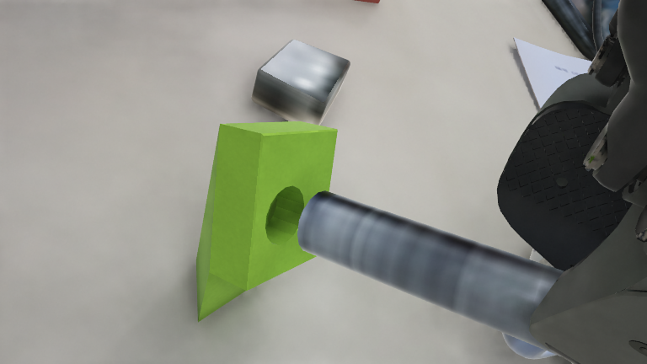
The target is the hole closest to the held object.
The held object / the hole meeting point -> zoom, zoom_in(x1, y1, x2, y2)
zoom_in(240, 34, 570, 364)
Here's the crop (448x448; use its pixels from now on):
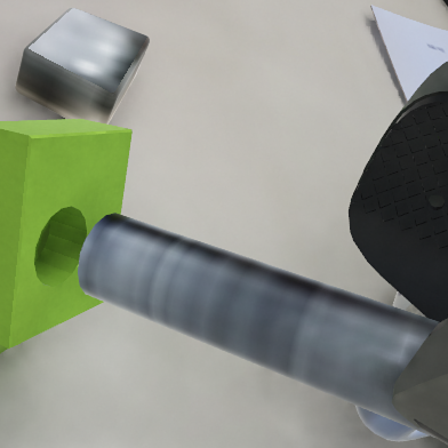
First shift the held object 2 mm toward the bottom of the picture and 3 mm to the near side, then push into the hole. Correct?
Not yet. That move goes the wrong way. Shift the held object 2 mm toward the bottom of the picture and 3 mm to the far side. Then push it straight in.
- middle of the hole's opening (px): [62, 246]
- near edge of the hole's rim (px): [38, 238]
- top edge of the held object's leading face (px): [110, 214]
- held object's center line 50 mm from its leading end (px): [321, 335]
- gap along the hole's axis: 11 mm
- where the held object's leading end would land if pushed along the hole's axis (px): [57, 238]
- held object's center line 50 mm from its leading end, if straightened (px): [323, 330]
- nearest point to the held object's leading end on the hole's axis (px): [101, 260]
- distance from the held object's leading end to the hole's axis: 3 mm
